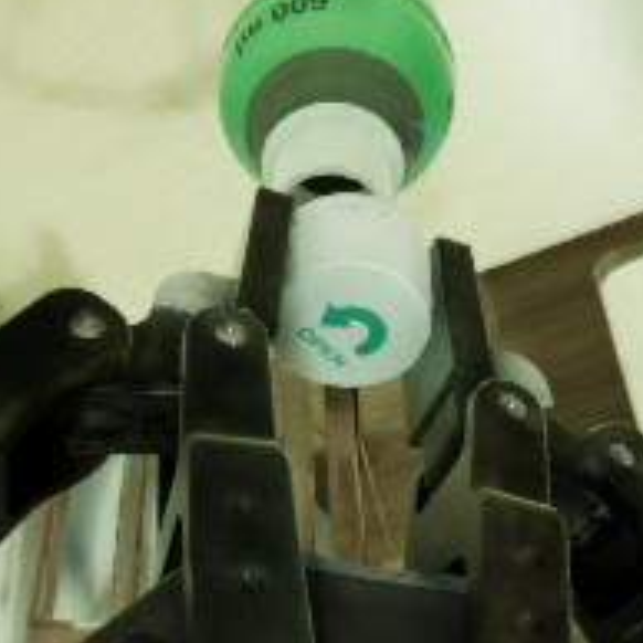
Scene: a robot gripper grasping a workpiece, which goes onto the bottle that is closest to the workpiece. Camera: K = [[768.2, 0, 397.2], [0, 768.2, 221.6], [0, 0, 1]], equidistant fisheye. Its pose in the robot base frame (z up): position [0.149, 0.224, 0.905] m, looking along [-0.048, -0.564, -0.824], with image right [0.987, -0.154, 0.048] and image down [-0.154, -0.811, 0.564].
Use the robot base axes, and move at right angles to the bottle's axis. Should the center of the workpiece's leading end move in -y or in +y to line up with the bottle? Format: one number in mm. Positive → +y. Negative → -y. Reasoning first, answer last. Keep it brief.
Move right ≈ -4.1 mm, along [0.98, -0.22, 0.00]
Move away from the camera ≈ -2.1 mm, along [-0.22, -0.98, 0.00]
y: -4.1 × -0.22 + -2.1 × -0.98 = 3.0 mm
Answer: 3.0
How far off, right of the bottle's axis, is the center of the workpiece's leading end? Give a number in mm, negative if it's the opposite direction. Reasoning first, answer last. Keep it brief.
Leading end at (349, 259), bottle at (330, 219)
Gap along the axis ≈ 10.6 mm
Pushed straight on, it lands at (349, 228)
Its miss has a component of 19.7 px right
Scale that way ≈ 4.87 px/mm
Offset = 19.7 / 4.87 = 4.0 mm
Answer: 4.0
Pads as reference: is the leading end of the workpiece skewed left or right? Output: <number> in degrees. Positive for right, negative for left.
0
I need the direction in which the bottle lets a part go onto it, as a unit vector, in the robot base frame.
[0.00, 0.00, -1.00]
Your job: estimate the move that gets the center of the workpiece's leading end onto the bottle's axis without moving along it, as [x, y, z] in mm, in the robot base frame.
[-3.5, 2.9, 0.0]
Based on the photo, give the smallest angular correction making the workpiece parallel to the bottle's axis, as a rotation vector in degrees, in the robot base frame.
[0, 0, 0]
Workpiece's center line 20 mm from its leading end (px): (348, 328)
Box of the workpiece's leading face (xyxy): [271, 192, 428, 317]
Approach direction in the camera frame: [-0.05, -0.56, 0.82]
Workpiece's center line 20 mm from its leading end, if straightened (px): (349, 328)
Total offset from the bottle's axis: 4.6 mm
